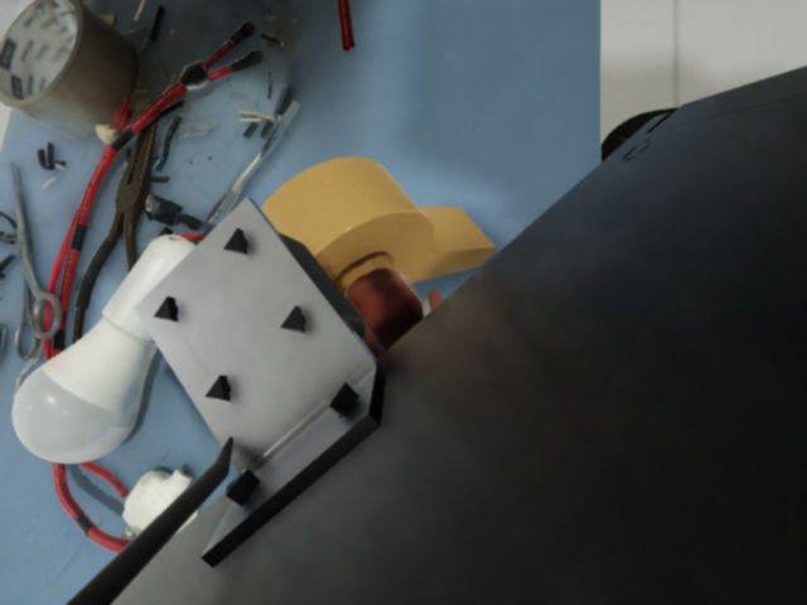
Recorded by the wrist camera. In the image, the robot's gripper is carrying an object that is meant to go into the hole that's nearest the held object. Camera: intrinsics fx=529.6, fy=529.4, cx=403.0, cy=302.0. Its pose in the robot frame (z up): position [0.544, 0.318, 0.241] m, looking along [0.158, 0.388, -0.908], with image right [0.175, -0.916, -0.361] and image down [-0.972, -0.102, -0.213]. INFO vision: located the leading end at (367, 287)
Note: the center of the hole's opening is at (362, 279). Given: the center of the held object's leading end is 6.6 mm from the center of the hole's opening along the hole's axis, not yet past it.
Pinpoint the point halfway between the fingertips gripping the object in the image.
(411, 348)

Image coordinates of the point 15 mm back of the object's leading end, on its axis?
(389, 318)

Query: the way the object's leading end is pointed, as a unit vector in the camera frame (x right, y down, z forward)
[-0.53, -0.71, 0.46]

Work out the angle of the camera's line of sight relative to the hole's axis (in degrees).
62

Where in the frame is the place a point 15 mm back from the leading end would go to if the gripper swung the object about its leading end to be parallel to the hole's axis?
(390, 319)

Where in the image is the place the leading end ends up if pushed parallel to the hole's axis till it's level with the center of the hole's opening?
(357, 274)

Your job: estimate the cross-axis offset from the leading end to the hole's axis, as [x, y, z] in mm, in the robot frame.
[-0.6, 0.5, -5.4]

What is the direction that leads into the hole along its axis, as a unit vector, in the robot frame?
[0.67, 0.74, 0.00]

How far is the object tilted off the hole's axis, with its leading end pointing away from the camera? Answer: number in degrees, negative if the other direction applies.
4

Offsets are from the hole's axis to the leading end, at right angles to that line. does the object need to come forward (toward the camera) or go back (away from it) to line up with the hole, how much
back, 5.4 mm

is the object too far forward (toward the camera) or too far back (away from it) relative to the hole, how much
too far forward, 5.4 mm
